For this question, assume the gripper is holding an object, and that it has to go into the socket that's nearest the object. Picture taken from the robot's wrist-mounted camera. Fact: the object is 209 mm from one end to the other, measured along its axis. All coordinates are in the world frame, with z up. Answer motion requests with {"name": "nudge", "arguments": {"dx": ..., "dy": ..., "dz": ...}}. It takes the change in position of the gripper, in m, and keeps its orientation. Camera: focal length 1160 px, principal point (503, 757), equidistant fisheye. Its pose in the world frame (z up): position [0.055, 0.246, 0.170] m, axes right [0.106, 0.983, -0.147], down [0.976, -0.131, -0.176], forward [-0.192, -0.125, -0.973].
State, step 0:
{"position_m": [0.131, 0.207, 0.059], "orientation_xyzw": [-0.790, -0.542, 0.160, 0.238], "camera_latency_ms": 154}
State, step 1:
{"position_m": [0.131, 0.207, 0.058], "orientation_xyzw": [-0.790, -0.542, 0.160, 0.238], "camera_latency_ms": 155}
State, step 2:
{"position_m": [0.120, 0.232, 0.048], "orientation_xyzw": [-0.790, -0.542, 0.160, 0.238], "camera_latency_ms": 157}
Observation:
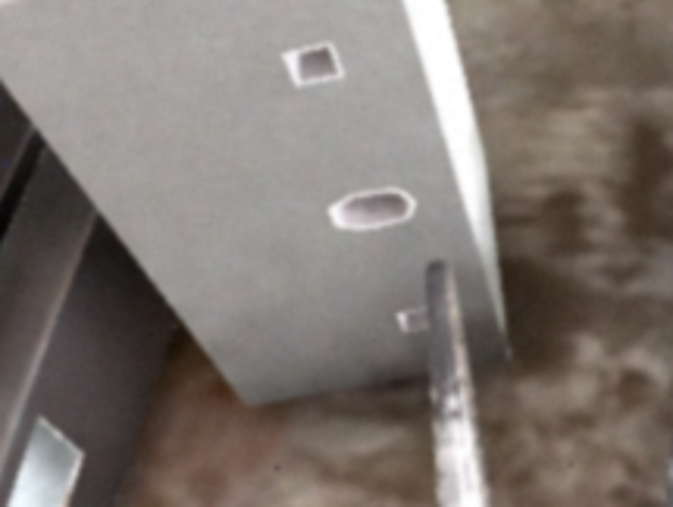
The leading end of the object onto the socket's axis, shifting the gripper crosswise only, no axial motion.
{"name": "nudge", "arguments": {"dx": 0.000, "dy": -0.009, "dz": -0.001}}
